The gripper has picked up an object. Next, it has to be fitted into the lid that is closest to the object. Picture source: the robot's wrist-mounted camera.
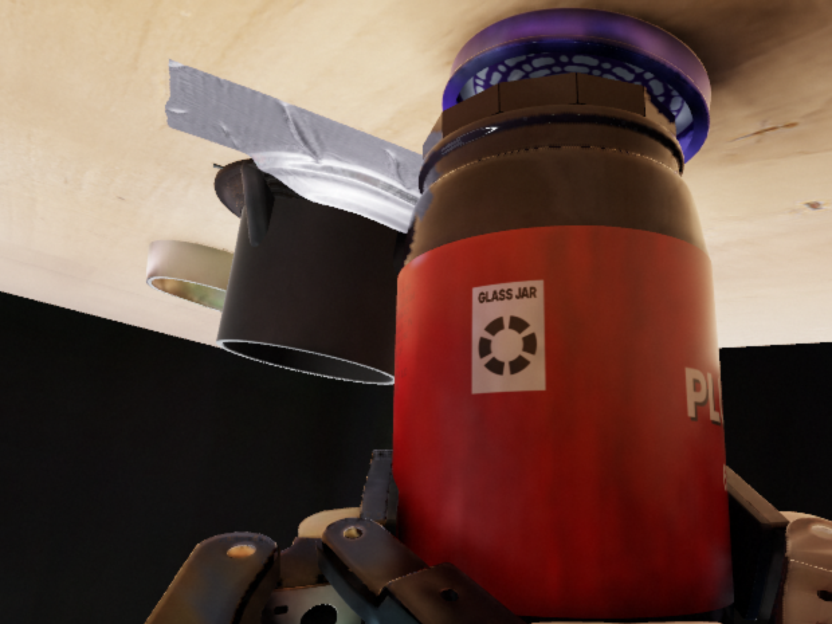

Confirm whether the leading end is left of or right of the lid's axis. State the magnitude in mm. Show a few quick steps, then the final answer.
Leading end at (545, 145), lid at (569, 127)
Gap along the axis ≈ 9.5 mm
Pushed straight in, it lands at (551, 109)
Its miss has a component of 20.2 px left
Scale that way ≈ 4.02 px/mm
Offset = 20.2 / 4.02 = 5.0 mm
Answer: left, 5.0 mm

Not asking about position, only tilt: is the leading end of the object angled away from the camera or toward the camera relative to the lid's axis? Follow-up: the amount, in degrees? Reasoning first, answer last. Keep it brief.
If it were straight, the object would be seen about 62° from end-on
It's seen about 61° from end-on
Its back end leans 62 - 61 = 1° toward the camera, so its leading end points away from the camera
Answer: away, 1°

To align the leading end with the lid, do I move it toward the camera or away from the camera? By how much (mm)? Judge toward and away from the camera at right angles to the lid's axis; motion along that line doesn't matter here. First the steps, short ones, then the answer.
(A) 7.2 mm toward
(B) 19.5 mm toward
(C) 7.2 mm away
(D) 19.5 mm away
Leading end at (545, 145), lid at (569, 127)
Gap along the axis ≈ 9.5 mm
Pushed straight in, it lands at (551, 109)
Its miss has a component of 15.7 px toward the camera
Scale that way ≈ 2.17 px/mm
Offset = 15.7 / 2.17 = 7.2 mm
Answer: C
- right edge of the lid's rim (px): (689, 142)
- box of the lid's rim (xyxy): [455, 52, 692, 181]
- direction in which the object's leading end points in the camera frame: [0.01, -0.99, 0.16]
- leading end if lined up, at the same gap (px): (563, 162)
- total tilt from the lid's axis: 10°
